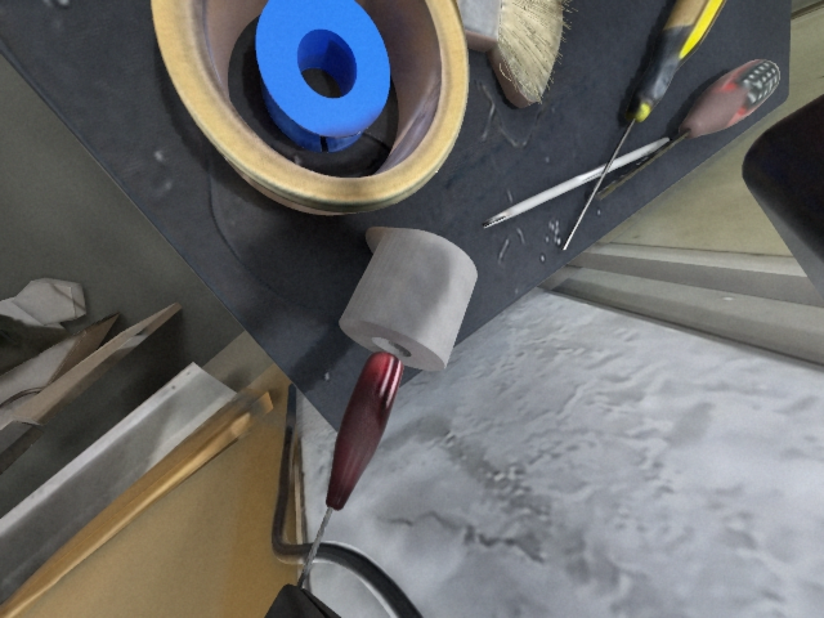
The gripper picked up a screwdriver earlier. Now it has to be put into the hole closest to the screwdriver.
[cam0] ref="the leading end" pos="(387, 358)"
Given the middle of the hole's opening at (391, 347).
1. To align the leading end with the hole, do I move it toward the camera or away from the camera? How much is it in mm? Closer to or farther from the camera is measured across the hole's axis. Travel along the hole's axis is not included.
Unclear from this view: probably between 9 mm toward and 1 mm away. A closer look or another angle would help.
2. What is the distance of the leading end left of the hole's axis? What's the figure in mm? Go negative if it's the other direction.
0
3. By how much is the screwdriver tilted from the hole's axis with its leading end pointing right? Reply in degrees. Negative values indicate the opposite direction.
-2.5
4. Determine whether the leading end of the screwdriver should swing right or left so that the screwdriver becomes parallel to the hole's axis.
right
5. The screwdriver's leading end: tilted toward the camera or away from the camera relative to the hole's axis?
away
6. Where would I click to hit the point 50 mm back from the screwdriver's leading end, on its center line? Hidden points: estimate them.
(342, 479)
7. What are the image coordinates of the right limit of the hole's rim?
(411, 355)
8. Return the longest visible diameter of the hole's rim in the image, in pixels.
43 px
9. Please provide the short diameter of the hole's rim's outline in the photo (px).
11 px
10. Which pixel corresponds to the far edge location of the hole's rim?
(389, 351)
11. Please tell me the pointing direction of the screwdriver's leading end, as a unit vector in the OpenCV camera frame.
[0.25, -0.70, 0.67]
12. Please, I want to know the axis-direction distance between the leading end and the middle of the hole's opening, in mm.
5 mm
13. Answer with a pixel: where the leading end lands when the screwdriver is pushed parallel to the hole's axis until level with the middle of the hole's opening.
(391, 349)
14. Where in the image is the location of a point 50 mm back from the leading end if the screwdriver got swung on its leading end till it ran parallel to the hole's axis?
(336, 478)
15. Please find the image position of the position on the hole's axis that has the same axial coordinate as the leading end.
(387, 357)
